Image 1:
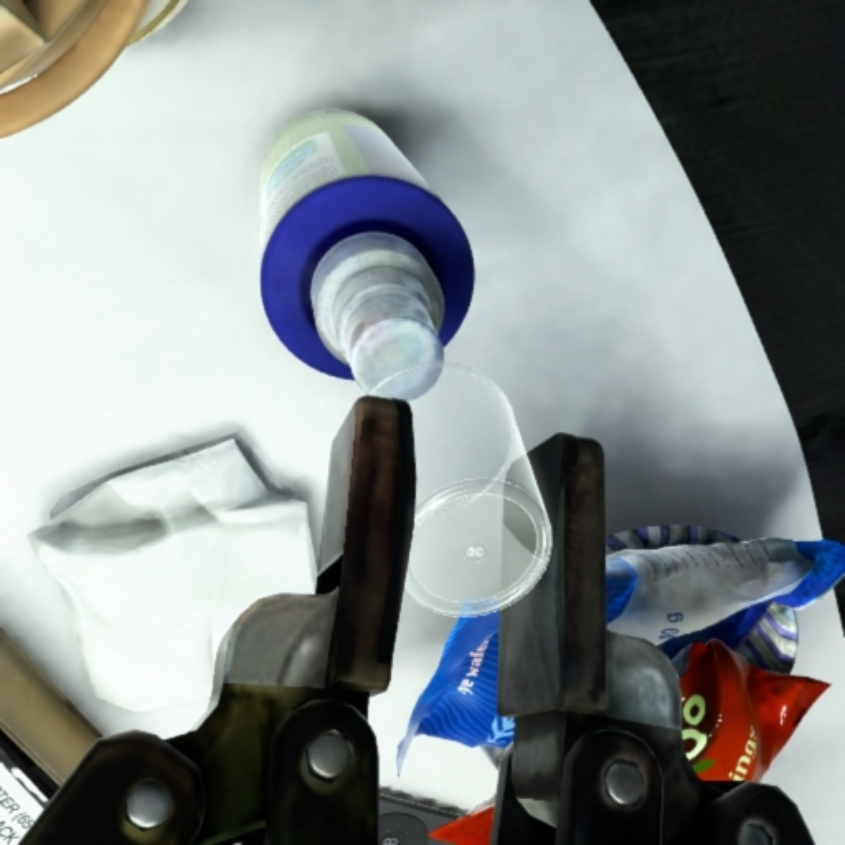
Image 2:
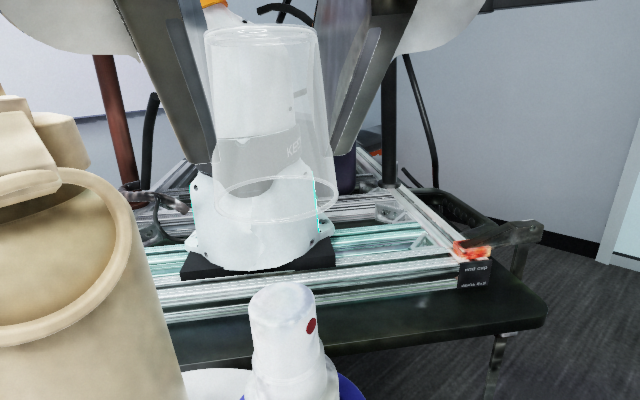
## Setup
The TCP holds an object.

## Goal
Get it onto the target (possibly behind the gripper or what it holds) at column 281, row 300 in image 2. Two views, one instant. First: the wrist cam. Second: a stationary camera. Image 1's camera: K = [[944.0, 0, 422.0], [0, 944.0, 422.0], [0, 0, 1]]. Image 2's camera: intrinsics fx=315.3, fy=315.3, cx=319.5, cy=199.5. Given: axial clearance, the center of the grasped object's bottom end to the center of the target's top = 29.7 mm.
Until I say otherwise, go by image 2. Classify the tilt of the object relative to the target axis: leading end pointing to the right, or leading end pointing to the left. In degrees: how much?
0°
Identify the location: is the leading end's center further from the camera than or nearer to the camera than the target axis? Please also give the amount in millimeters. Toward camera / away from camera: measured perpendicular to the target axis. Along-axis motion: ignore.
1 mm nearer
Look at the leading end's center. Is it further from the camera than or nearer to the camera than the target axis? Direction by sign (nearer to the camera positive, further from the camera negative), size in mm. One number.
1
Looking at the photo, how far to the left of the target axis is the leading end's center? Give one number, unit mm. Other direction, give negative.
-2
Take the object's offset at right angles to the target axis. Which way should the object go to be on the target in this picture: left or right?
left
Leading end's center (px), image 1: (431, 439)
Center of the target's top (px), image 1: (398, 362)
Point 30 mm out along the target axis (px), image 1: (424, 430)
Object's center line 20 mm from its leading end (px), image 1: (456, 502)
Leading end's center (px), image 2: (277, 197)
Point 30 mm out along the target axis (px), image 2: (269, 194)
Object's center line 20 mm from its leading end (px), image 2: (268, 105)
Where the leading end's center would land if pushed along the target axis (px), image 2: (289, 303)
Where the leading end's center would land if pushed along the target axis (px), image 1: (405, 372)
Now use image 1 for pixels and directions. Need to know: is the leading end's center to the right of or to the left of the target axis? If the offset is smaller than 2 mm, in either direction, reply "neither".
neither
